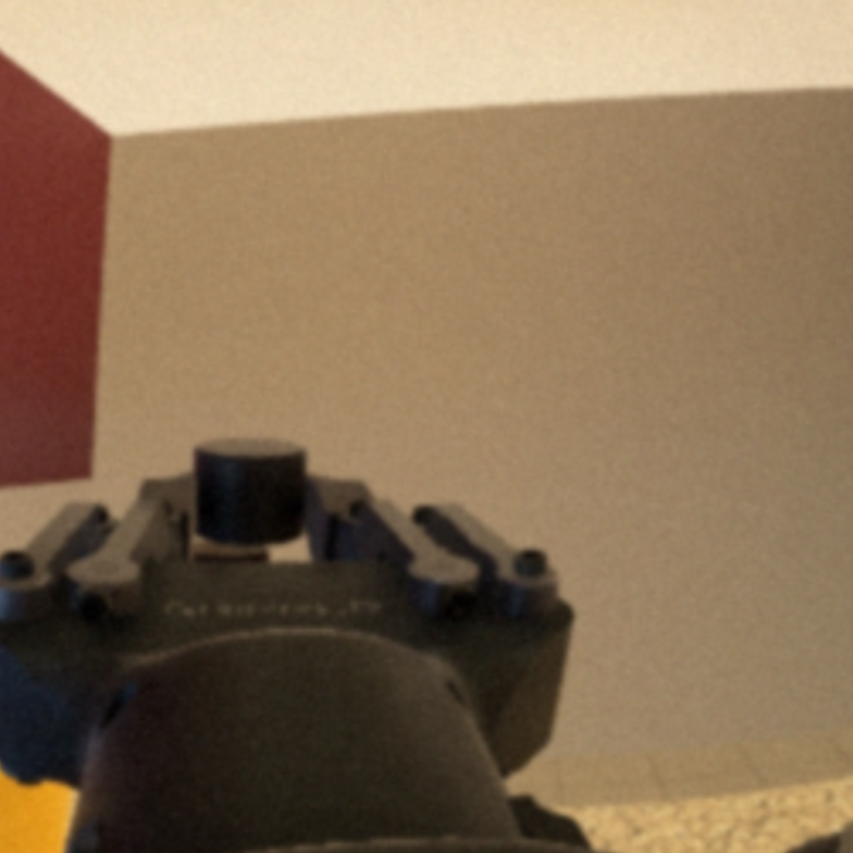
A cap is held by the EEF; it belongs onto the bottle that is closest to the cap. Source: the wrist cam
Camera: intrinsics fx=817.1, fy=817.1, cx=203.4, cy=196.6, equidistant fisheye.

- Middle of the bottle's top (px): (220,547)
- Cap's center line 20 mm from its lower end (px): (250,460)
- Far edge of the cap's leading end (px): (248,516)
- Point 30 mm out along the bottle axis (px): (224,443)
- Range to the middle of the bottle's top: 23.6 cm
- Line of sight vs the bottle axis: 81 degrees
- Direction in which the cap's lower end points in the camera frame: [-0.02, 0.99, -0.13]
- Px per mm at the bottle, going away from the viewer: 0.6
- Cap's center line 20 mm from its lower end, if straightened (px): (251,459)
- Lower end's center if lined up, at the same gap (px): (221,527)

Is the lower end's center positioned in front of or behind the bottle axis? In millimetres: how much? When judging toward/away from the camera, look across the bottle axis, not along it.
Hard to tell from this view: somewhere between 11.0 mm in front and 14.0 mm behind. A closer look or another angle would help.

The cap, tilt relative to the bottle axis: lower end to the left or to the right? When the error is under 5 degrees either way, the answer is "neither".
neither

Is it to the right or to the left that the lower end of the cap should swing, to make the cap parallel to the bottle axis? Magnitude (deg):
Left, 1 degree

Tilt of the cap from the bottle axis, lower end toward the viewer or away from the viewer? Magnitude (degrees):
Away, 8 degrees

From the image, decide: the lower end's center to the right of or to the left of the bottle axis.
Right

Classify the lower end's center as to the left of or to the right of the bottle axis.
Right
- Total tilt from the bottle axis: 8 degrees
